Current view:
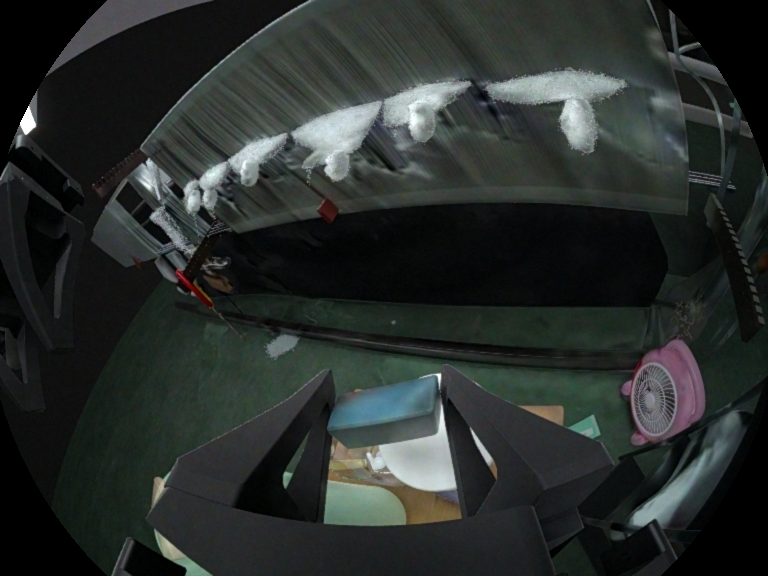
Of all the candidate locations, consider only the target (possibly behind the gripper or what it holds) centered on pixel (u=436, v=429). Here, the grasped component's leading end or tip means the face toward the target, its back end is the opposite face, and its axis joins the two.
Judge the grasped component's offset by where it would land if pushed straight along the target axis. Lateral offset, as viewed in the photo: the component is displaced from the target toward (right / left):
Left
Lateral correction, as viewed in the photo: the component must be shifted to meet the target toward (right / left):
Right
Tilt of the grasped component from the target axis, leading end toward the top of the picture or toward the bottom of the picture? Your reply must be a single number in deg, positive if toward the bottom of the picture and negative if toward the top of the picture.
7
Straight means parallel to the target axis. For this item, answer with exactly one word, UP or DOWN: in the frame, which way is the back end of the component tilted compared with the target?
UP
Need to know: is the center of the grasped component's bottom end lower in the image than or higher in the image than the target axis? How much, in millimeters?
4.1 mm lower
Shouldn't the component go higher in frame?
Yes
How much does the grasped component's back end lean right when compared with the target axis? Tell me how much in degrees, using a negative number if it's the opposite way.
6
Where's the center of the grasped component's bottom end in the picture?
(394, 426)
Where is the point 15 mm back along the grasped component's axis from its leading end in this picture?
(387, 414)
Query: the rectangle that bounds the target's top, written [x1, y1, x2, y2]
[377, 373, 500, 491]
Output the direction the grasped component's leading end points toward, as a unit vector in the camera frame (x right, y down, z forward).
[0.23, 0.75, 0.62]
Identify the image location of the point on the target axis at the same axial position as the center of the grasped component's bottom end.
(424, 414)
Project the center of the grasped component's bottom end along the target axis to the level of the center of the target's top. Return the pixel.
(412, 439)
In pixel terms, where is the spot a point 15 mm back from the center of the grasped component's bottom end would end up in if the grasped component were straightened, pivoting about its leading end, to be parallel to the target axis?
(383, 418)
